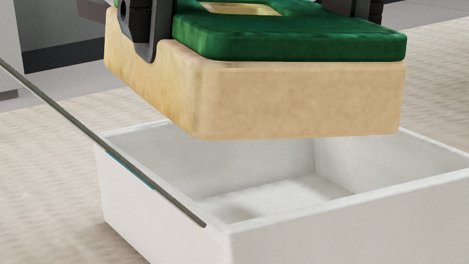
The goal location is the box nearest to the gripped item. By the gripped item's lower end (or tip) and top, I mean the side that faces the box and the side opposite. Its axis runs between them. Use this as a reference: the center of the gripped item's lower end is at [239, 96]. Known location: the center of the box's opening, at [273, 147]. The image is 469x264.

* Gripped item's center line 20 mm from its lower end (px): [244, 37]
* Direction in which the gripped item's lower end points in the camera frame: [-0.07, 0.97, 0.24]
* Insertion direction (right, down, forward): [0.11, 0.96, 0.26]
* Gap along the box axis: 19.8 mm
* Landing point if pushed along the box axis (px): [245, 153]
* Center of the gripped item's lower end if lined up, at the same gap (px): [268, 90]
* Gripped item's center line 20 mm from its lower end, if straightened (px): [233, 37]
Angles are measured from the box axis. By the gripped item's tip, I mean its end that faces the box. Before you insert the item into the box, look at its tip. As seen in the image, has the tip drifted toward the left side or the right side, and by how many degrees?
The left side, 10 degrees
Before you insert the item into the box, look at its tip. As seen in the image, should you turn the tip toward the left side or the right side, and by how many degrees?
The right side, 10 degrees
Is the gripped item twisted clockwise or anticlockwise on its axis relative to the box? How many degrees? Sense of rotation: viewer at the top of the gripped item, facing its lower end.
1° clockwise
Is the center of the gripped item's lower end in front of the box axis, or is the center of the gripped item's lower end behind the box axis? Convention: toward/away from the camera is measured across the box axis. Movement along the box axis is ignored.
In front
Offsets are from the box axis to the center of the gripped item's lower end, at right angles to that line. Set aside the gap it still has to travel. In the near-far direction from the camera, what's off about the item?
It's too near the camera.
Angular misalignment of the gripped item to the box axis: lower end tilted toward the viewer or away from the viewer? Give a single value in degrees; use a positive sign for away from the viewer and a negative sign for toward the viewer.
-1
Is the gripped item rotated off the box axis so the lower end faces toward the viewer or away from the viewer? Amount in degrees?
1° toward
